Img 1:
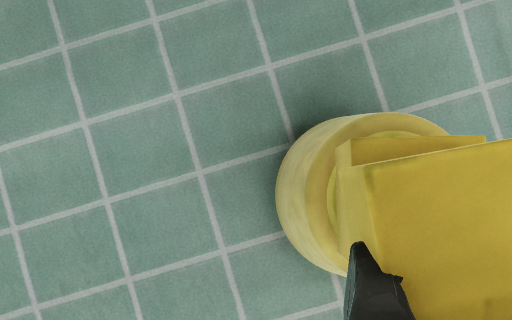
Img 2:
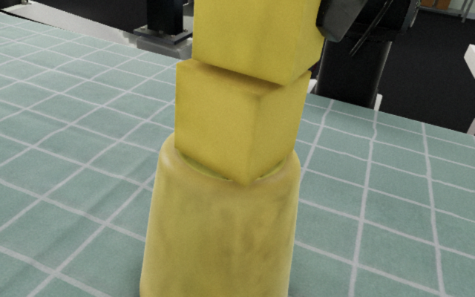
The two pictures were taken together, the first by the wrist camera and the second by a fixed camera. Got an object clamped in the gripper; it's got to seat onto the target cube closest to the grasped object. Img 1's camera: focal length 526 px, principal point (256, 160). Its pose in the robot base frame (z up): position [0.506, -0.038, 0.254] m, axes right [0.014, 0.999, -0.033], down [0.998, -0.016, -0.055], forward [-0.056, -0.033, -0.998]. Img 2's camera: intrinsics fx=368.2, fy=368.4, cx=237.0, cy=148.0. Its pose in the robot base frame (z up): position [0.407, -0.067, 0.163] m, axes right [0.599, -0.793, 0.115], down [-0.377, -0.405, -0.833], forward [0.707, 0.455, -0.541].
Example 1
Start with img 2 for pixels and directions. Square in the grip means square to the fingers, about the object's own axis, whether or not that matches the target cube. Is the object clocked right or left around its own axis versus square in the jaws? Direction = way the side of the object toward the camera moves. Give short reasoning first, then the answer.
Across its leading end, its midline runs from (216, 49) to (305, 72)
Square in the fingers, that would run from (221, 47) to (301, 75)
So it's rolled about 12° right
Final answer: Right
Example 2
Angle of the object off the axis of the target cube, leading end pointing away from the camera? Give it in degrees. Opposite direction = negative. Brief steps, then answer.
Leading end at (258, 60)
10 mm back along its center line: (262, 31)
If it were straight, that would be at (263, 31)
The difference has a component of 0.2 px farther from the camera
At about 0.8 px/mm, that's 0.2 / 0.8 = 0.2 mm
Its tail end leans asin(0.2 / 10) = 1° that way, so its leading end points closer to the camera
Final answer: -1
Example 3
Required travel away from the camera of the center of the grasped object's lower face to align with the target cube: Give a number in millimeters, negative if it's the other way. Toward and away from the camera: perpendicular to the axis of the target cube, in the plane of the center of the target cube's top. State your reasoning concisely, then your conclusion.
Img 2: leading end at (258, 60), target cube at (246, 66)
Img 1: leading end at (417, 223), target cube at (420, 202)
Let g be the gap along the axis, d the offset away from img 2's camera, and s the offset to the right in img 2
s ≈ 4.1 mm
In img 2 it looks 2.8 mm out along the axis: 0.94 g + 0.35 d - 0.01 s = 2.8
In img 1 it looks 5.4 mm across the axis (down is positive): 0.79 d + 0.62 s = 5.4
Solving: g = 1.7 mm, d = 3.6 mm
Final answer: -3.6
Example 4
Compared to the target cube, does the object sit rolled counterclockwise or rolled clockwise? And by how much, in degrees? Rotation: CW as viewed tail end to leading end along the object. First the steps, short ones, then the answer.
Across its leading end, its midline runs from (216, 49) to (305, 72)
Matched to the target cube, that would run from (220, 47) to (302, 74)
So it's rolled about 9° counterclockwise
Final answer: 9° counterclockwise
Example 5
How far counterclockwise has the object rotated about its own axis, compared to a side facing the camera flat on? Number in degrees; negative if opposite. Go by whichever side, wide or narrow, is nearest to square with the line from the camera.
-22
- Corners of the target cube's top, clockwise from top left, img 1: (350, 136), (487, 133), (493, 269), (353, 271)
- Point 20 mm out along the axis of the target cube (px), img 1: (446, 204)
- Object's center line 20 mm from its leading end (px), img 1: (444, 231)
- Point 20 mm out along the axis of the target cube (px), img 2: (254, 6)
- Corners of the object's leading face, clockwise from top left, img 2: (190, 59), (237, 40), (319, 60), (287, 87)
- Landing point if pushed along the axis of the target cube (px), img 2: (258, 64)
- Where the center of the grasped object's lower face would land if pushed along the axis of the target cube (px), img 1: (415, 223)
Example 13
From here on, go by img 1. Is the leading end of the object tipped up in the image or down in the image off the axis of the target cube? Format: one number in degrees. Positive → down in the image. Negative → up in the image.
-1
